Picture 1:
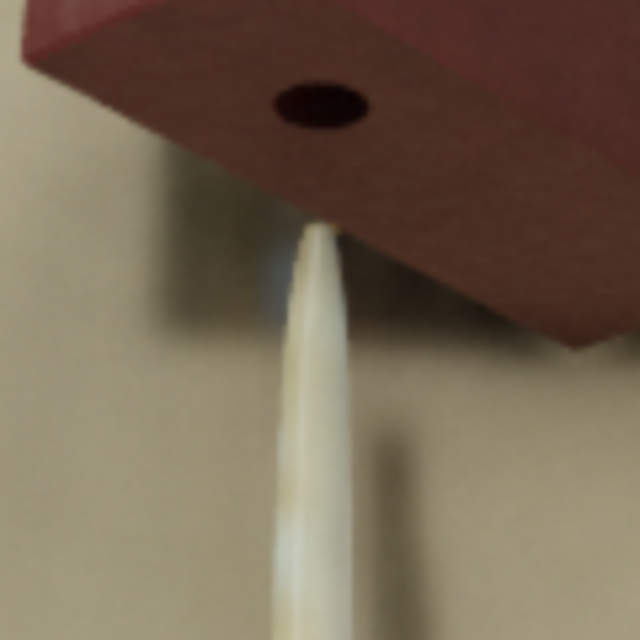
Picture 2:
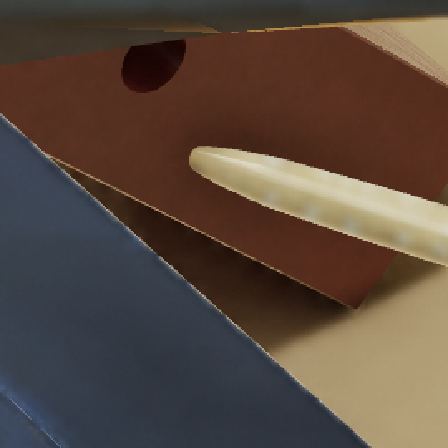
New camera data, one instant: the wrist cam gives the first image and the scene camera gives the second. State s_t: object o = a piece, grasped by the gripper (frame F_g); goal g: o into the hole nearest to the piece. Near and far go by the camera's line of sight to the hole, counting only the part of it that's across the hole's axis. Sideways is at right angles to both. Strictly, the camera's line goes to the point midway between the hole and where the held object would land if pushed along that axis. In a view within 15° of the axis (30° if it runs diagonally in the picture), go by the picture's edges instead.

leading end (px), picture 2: (196, 157)

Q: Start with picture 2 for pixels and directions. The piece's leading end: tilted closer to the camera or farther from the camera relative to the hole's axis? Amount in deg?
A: 18.9° farther
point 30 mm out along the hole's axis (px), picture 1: (312, 441)
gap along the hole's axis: 7.1 mm
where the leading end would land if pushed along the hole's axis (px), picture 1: (320, 154)
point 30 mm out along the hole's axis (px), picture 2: (321, 206)

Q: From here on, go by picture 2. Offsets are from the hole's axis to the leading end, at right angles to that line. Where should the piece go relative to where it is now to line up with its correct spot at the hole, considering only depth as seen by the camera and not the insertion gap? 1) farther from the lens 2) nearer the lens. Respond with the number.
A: 2

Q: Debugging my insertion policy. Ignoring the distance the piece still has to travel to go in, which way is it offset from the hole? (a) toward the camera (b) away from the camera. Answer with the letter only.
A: b
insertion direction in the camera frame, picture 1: [0.05, -0.86, 0.51]
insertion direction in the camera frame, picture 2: [-0.57, -0.48, 0.66]
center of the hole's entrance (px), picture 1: (320, 106)

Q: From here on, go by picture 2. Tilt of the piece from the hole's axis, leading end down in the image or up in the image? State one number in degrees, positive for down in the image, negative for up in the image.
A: +12.6

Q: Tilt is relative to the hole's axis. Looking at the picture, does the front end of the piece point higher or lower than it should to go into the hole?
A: lower
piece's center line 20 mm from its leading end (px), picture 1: (315, 393)
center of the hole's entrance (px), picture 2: (153, 59)
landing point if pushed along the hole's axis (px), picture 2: (157, 123)
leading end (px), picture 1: (318, 229)
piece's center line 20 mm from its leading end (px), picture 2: (297, 190)
